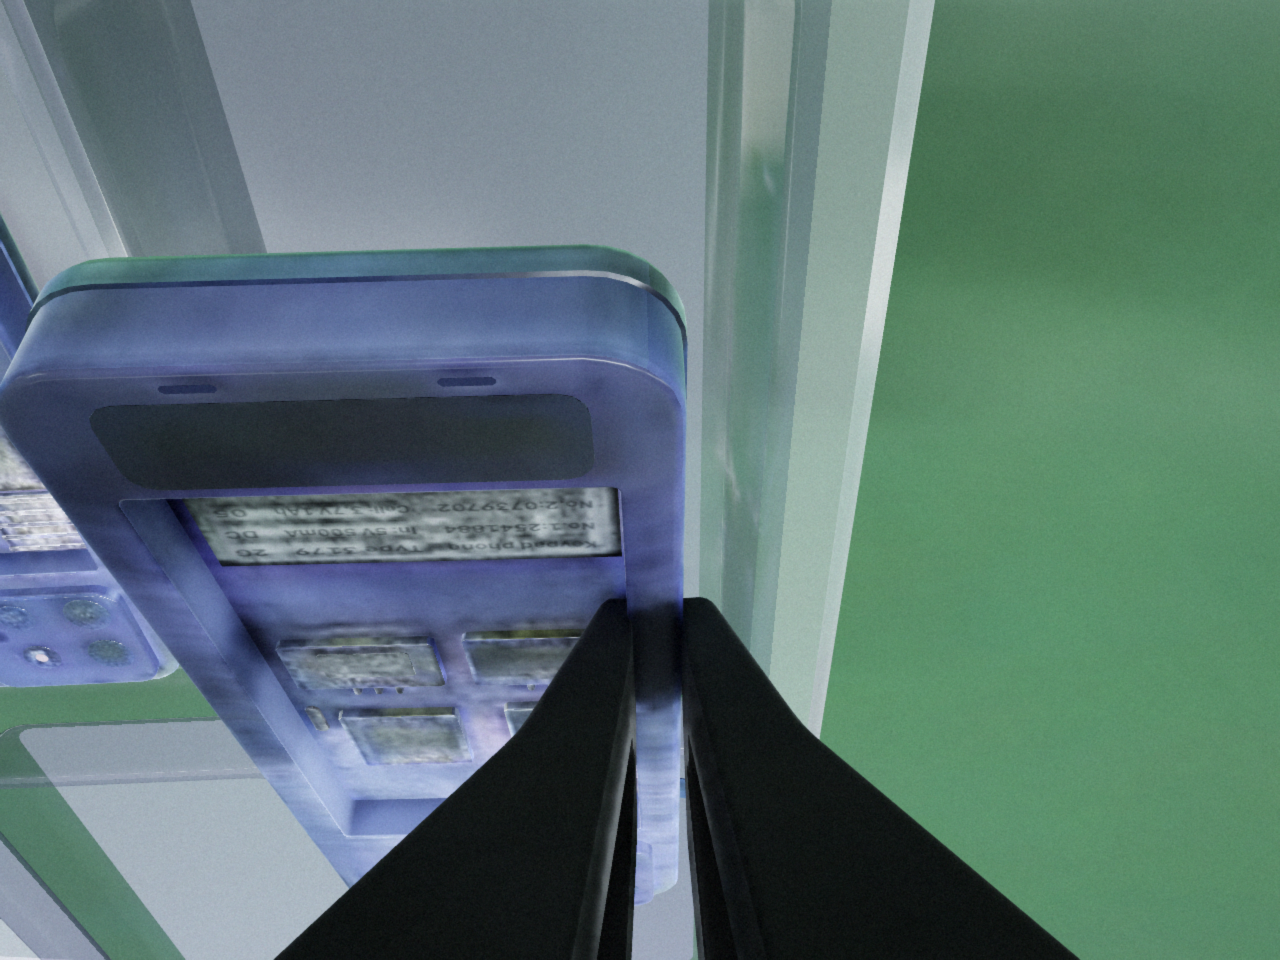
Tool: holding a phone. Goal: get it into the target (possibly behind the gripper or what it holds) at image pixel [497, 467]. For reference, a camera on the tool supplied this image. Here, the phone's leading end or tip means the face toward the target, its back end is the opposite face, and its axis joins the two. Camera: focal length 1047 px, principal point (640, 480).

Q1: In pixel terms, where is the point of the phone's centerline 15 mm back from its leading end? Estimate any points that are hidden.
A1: (476, 749)
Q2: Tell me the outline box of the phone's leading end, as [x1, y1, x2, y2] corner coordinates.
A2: [76, 238, 705, 825]
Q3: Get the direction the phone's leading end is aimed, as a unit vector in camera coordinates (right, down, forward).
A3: [-0.02, -0.78, 0.62]
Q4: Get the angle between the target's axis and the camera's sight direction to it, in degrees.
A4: 42°
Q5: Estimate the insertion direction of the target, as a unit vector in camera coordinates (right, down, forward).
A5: [-0.03, -0.68, 0.74]
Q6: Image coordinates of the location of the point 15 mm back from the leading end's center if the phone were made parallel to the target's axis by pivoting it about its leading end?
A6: (476, 739)
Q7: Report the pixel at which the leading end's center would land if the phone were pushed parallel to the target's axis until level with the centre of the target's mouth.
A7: (503, 462)
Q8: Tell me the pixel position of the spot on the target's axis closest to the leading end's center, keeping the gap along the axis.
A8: (479, 645)
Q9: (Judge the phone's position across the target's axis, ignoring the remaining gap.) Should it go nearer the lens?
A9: No
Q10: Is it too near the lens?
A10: Yes
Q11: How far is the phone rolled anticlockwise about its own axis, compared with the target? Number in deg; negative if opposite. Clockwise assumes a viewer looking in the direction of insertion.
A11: 0
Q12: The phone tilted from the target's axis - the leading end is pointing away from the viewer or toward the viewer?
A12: Toward
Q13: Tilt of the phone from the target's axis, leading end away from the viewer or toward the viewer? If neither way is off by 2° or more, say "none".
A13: Toward
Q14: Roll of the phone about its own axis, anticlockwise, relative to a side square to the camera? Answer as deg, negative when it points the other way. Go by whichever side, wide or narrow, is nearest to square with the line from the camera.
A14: 10
